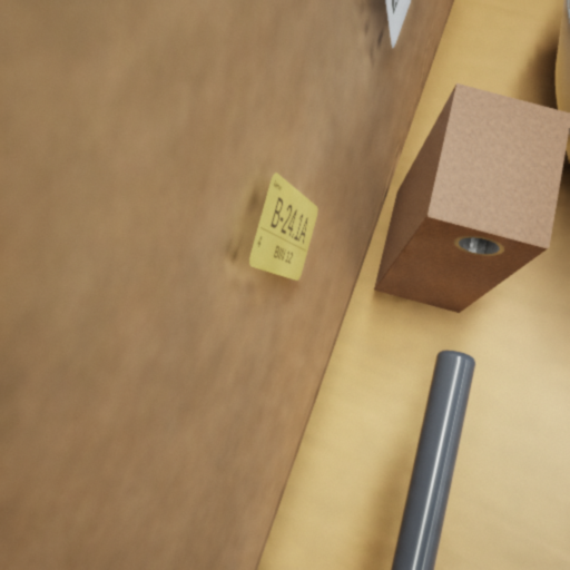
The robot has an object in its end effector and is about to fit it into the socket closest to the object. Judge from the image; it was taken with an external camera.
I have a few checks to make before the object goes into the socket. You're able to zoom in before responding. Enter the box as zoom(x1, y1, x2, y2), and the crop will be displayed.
zoom(260, 180, 570, 490)
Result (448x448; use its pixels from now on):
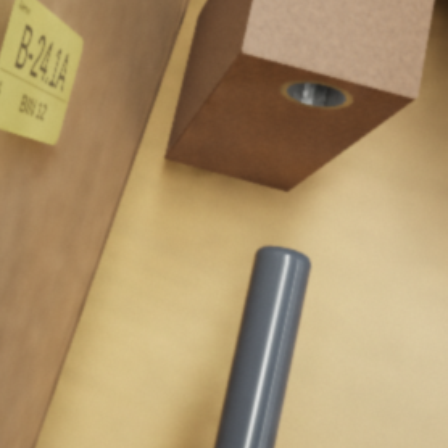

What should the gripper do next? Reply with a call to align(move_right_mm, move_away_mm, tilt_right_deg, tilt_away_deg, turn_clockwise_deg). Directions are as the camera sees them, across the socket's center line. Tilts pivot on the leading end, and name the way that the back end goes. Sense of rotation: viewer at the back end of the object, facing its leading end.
align(0.1, 0.0, 0, -2, 0)

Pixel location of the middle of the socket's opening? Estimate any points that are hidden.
(316, 95)

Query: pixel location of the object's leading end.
(284, 251)

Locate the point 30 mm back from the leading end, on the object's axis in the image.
(253, 403)

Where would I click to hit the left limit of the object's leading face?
(257, 245)

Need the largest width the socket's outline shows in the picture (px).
61 px

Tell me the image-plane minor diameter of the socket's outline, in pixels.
22 px

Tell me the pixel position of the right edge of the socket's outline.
(346, 100)

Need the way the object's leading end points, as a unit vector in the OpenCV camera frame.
[0.26, -0.94, 0.23]

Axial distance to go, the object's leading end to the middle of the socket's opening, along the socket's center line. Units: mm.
33.5 mm

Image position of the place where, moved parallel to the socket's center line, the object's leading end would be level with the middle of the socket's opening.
(315, 95)

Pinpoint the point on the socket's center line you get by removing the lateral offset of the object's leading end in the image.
(285, 251)

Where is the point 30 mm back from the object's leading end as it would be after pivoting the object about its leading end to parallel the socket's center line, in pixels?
(254, 403)
